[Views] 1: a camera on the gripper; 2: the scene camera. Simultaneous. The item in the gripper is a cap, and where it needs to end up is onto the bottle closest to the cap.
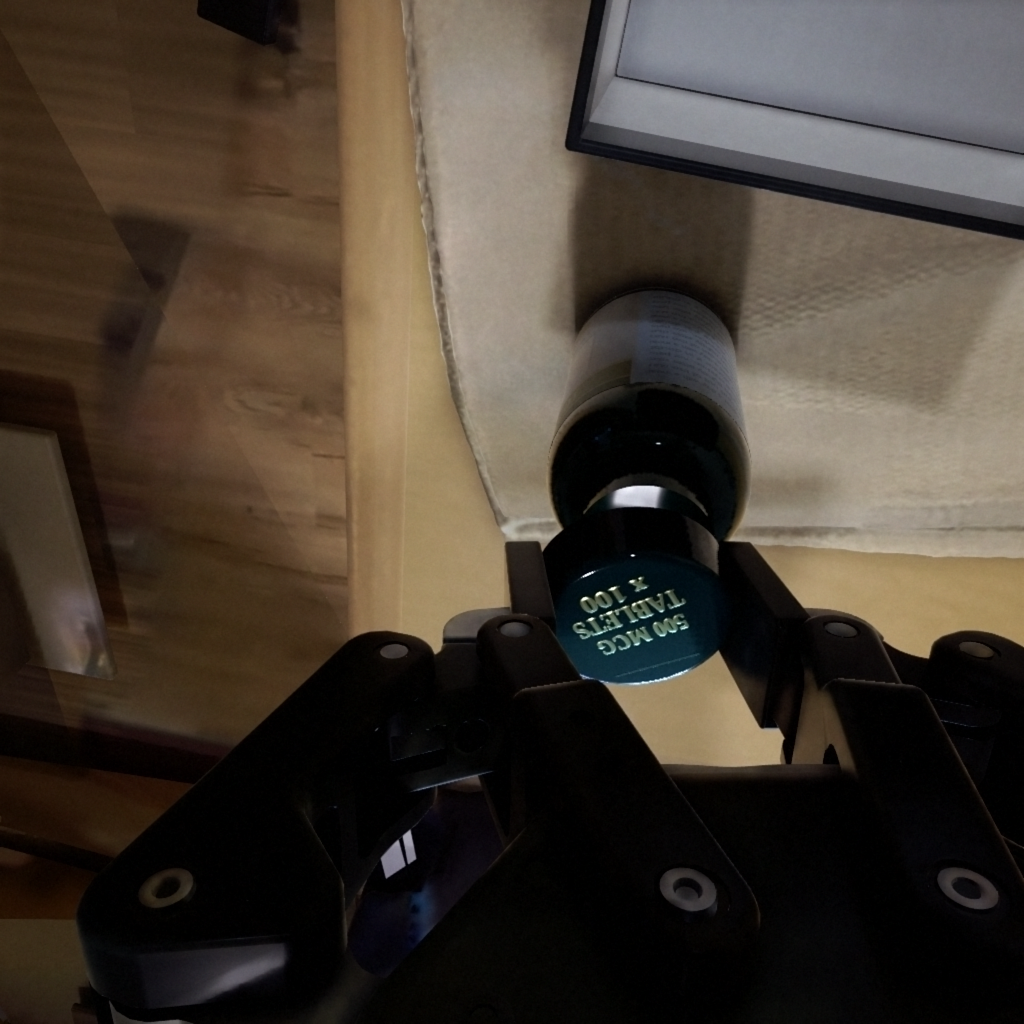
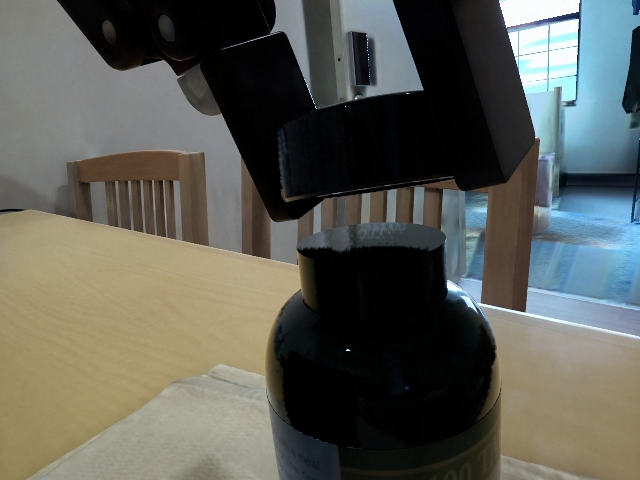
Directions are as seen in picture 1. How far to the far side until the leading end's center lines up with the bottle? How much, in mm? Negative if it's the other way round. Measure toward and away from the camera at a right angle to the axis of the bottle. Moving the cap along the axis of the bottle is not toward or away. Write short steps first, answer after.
Picture 1: leading end at x=628, y=576, bottle at x=644, y=544
Picture 2: leading end at x=382, y=189, bottle at x=369, y=239
Let g be the gap along the axis, d the offset away from picture 1's camera, and s the offset to the right in picture 1
s ≈ -3.1 mm
In picture 1 it looks 6.8 mm out along the axis: 0.59 g + 0.81 d + 0.01 s = 6.8
In picture 2 it looks 9.8 mm out along the axis: 0.97 g + 0.22 d + 0.13 s = 9.8
Solving: g = 10.3 mm, d = 0.9 mm
So: -0.9
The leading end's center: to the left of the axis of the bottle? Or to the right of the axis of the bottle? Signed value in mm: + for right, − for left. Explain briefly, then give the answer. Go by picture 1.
Leading end at x=628, y=576, bottle at x=644, y=544
Gap along the axis ≈ 10.3 mm
Pushed straight on, it lands at x=630, y=547
Its miss has a component of 14.4 px left
Scale that way ≈ 4.58 px/mm
Offset = 14.4 / 4.58 = 3.1 mm
So: -3.1
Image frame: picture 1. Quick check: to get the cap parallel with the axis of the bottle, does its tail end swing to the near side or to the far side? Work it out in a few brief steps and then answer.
If it were straight, the cap would be seen about 38° from end-on
It's seen about 46° from end-on
Its tail end leans 46 - 38 = 8° to the far side, so its leading end points to the near side
So: Near side
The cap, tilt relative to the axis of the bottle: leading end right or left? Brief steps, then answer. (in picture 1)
Leading end at x=628, y=576
10 mm back along its center line: x=633, y=611
If it were straight, that would be at x=626, y=607
The difference has a component of 7.2 px right
At about 5.02 px/mm, that's 7.2 / 5.02 = 1.4 mm
Its tail end leans asin(1.4 / 10) = 8° that way, so its leading end points left
So: Left
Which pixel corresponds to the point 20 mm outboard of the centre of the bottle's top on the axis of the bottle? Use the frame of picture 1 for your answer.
x=642, y=603
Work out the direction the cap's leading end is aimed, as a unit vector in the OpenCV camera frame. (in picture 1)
[0.01, -0.65, 0.76]
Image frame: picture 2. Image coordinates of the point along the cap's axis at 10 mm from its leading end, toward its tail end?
x=375, y=138
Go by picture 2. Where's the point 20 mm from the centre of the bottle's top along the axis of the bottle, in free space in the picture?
x=362, y=140
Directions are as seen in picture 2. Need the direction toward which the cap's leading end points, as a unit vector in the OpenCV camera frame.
[0.14, 0.99, 0.07]
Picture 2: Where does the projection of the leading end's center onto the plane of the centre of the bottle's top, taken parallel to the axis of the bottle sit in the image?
x=385, y=239
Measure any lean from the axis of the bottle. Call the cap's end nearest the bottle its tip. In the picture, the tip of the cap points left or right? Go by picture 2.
right
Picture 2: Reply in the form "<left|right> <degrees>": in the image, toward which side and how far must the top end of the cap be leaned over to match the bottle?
right 4
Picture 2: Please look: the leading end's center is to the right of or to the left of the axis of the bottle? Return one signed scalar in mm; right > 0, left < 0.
3.2
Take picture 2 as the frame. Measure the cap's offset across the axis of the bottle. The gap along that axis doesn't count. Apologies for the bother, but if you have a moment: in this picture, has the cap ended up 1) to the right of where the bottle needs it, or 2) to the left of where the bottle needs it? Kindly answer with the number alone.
1
